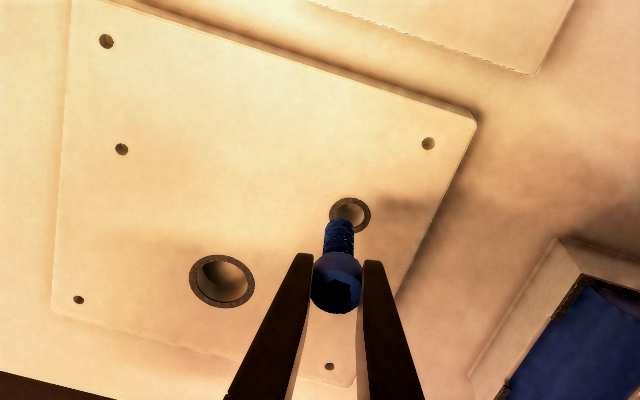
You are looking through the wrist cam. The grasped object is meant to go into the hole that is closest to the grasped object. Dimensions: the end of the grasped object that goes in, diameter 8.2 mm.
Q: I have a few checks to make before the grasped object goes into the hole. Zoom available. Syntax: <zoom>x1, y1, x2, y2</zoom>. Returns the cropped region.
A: <zoom>260, 180, 400, 320</zoom>
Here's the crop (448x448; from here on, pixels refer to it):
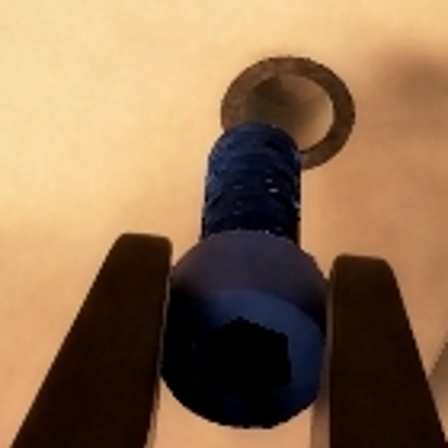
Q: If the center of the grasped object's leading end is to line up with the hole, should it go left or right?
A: right
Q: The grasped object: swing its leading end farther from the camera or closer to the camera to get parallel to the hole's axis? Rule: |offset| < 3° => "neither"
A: neither
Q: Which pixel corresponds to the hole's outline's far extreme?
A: (286, 156)
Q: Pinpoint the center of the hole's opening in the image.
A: (287, 115)
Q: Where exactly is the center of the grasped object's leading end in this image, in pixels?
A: (254, 162)
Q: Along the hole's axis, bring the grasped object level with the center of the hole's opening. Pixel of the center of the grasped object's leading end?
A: (256, 96)
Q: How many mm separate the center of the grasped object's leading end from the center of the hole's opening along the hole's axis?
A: 12 mm
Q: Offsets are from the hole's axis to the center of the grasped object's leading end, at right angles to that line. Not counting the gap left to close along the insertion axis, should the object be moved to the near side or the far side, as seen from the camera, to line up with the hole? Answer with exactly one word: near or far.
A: far
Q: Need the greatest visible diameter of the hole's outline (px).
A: 93 px
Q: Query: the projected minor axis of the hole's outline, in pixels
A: 81 px
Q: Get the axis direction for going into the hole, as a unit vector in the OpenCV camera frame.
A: [0.05, -0.47, 0.88]
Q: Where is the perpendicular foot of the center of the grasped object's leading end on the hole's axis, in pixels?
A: (287, 182)
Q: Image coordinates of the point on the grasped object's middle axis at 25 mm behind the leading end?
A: (246, 340)
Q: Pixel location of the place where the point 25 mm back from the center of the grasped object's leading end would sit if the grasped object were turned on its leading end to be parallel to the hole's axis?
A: (249, 338)
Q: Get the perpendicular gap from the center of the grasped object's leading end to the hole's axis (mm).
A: 4 mm
